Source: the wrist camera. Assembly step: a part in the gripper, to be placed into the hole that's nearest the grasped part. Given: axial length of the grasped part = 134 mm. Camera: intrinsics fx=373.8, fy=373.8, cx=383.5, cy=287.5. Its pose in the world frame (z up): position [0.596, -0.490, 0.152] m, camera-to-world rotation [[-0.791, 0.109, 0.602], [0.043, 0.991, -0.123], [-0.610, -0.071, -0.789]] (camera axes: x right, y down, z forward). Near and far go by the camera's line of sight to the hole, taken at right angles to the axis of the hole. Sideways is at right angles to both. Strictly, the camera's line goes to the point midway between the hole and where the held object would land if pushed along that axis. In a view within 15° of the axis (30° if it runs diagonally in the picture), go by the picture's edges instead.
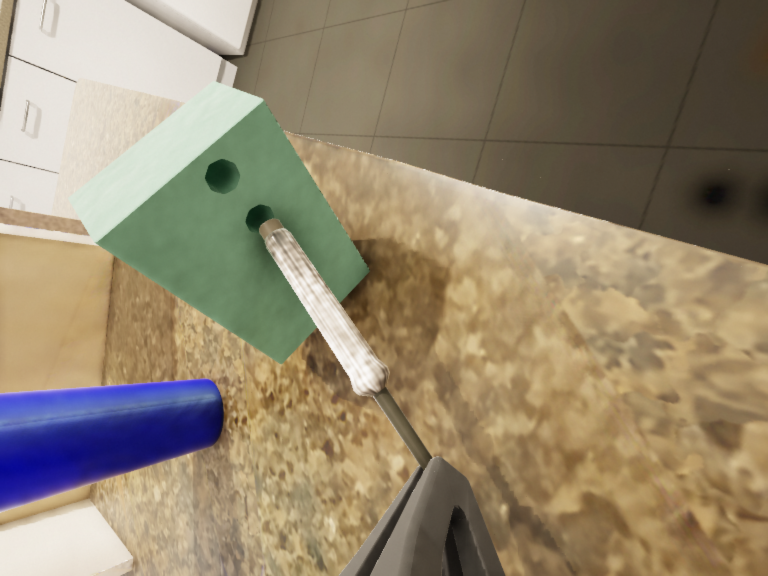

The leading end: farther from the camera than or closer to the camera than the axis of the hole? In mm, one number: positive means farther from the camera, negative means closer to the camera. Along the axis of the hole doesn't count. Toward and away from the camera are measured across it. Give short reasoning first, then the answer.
Leading end at [267, 224], hole at [260, 219]
Gap along the axis ≈ 2.9 mm
Pushed straight in, it lands at [263, 221]
Its miss has a component of 4.2 px farther from the camera
Scale that way ≈ 2.33 px/mm
Offset = 4.2 / 2.33 = 1.8 mm
Answer: 1.8
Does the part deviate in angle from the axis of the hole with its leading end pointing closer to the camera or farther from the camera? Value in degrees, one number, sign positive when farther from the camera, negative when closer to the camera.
-23
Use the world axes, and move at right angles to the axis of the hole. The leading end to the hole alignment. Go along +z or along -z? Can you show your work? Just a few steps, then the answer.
Move down in the image ≈ 0.2 mm, along [0.53, 0.78, 0.34]
Move farther from the camera ≈ -1.8 mm, along [0.19, 0.28, -0.94]
z: 0.2 × 0.34 + -1.8 × -0.94 = 1.8 mm
Answer: +z
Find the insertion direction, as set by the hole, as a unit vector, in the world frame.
[0.83, -0.56, 0.00]
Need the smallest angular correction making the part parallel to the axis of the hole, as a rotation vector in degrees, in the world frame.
[8, 12, 25]
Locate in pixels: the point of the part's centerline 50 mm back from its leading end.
[341, 334]
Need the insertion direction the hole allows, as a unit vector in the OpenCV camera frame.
[-0.68, -0.47, 0.57]
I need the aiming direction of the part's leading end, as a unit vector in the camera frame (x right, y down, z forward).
[-0.57, -0.80, 0.20]
